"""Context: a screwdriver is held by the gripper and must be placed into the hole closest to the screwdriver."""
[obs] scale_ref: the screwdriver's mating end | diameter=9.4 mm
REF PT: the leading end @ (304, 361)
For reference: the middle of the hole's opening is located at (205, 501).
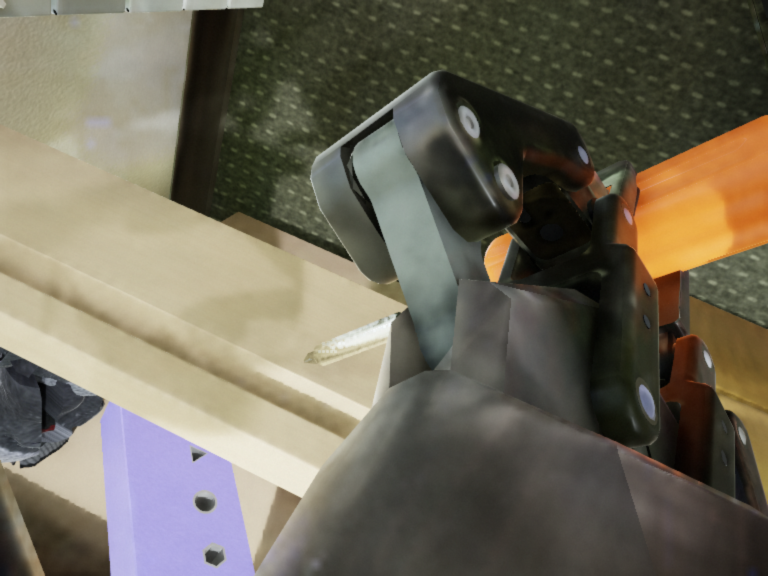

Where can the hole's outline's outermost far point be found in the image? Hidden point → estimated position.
(210, 494)
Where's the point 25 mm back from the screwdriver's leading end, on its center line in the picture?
(343, 346)
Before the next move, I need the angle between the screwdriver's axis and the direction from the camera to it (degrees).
43
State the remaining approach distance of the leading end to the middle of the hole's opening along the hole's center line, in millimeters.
121.4 mm
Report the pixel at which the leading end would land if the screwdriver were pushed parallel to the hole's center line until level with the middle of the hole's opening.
(205, 501)
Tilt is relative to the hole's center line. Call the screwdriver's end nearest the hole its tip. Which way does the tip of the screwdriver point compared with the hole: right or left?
Left
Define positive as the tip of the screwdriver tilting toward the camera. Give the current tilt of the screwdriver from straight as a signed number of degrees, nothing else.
-11
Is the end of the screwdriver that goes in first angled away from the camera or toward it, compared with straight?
away
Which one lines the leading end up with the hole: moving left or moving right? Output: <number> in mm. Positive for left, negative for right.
-0.1
